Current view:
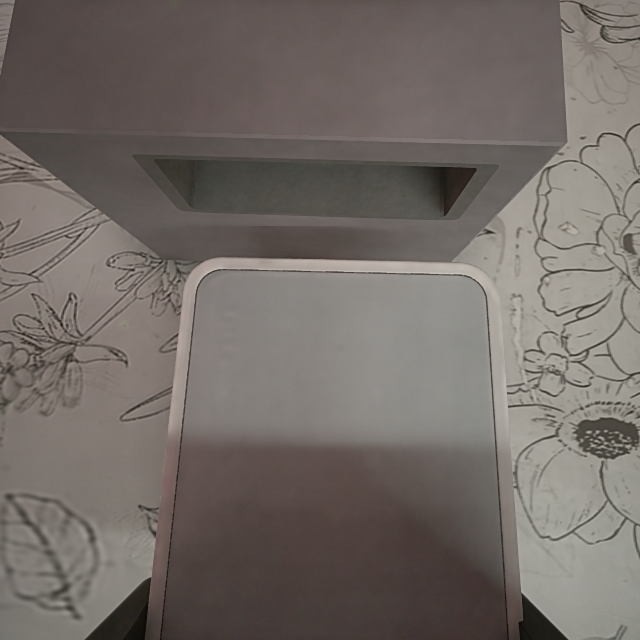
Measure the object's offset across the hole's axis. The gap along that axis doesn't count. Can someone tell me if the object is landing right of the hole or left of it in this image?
It's landing right of it.
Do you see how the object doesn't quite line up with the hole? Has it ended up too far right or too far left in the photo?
It's ended up too far right.
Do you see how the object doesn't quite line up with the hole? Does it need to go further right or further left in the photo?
It needs to go further left.
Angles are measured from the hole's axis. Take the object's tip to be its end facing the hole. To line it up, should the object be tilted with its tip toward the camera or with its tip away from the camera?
Tilt it 4° with its tip toward the camera.
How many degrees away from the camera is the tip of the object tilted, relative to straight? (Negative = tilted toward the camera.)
4°
